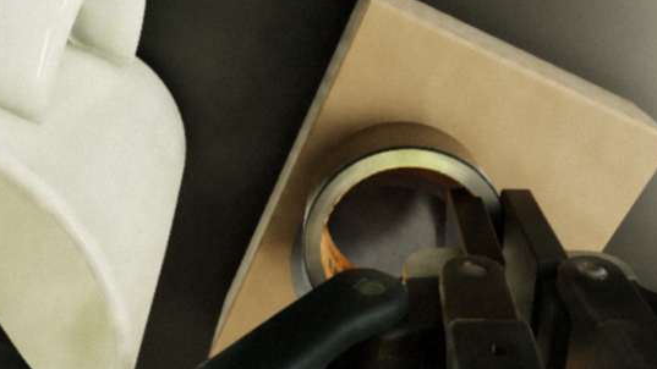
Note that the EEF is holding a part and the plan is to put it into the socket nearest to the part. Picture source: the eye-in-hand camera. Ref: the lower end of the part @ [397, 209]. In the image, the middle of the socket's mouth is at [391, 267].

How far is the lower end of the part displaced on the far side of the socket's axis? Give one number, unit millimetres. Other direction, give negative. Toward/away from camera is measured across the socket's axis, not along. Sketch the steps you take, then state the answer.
Leading end at [397, 209], socket at [391, 267]
Gap along the axis ≈ 4.8 mm
Pushed straight in, it lands at [396, 202]
Its miss has a component of 64.3 px closer to the camera
Scale that way ≈ 3.29 px/mm
Offset = 64.3 / 3.29 = 19.5 mm
So: -19.5

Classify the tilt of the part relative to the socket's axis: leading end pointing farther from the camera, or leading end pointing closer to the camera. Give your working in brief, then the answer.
If it were straight, the part would be seen about 25° from end-on
It's seen about 19° from end-on
Its rear end leans 25 - 19 = 6° closer to the camera, so its leading end points farther from the camera
So: farther

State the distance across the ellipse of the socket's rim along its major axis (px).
177

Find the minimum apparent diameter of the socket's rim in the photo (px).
153

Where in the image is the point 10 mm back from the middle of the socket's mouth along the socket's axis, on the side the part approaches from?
[392, 286]

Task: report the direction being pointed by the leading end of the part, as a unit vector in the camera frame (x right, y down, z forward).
[0.00, -0.33, 0.94]

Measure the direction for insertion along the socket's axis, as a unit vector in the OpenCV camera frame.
[-0.01, -0.42, 0.91]
